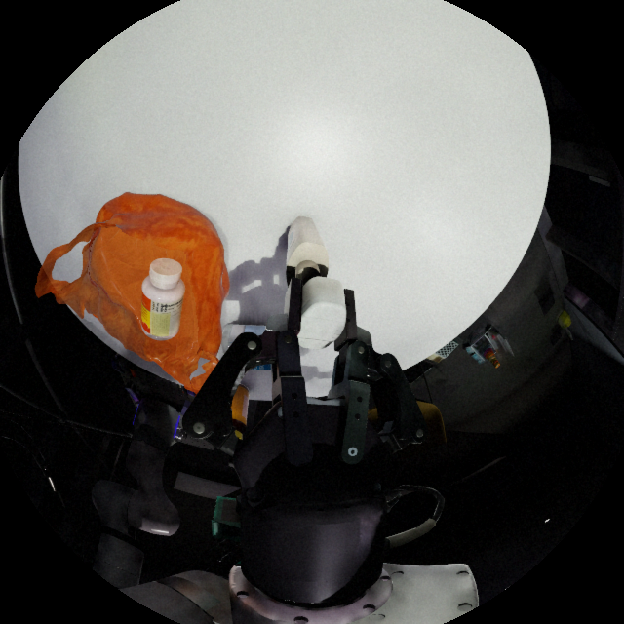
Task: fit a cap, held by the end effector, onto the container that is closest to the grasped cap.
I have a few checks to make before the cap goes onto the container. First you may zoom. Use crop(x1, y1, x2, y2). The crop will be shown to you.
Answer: crop(250, 220, 370, 340)
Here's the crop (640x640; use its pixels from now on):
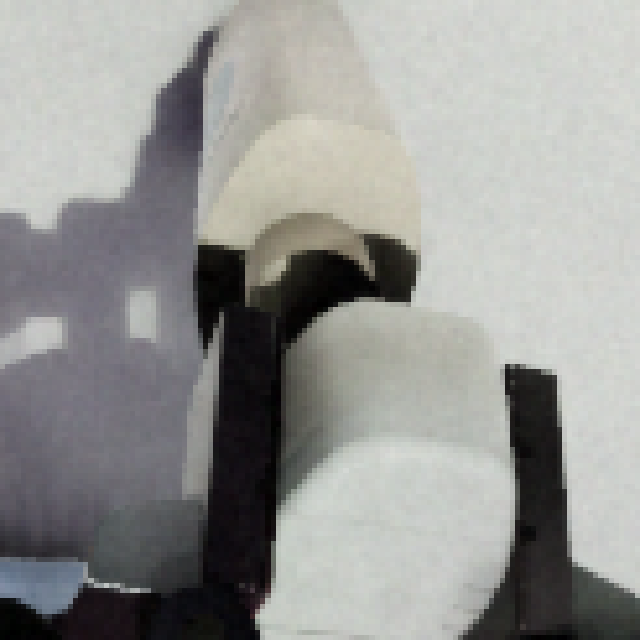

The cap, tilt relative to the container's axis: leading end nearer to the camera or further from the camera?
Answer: Nearer

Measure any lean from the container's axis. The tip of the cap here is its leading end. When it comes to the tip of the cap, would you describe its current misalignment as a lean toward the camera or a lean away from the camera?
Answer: Toward

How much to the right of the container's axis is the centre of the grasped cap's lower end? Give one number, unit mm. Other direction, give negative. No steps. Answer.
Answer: 4

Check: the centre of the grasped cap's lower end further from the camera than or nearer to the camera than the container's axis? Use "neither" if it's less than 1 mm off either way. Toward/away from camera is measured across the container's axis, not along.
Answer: Further

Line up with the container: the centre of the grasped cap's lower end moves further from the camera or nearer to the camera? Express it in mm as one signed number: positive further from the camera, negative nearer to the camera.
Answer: -10

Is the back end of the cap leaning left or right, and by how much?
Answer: Left, 5°
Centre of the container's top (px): (313, 310)
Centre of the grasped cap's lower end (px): (367, 440)
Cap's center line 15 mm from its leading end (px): (372, 532)
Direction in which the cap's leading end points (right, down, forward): [-0.02, -0.75, 0.66]
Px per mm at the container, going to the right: 7.5
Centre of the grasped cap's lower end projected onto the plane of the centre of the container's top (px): (353, 370)
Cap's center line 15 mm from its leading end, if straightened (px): (381, 511)
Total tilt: 14°
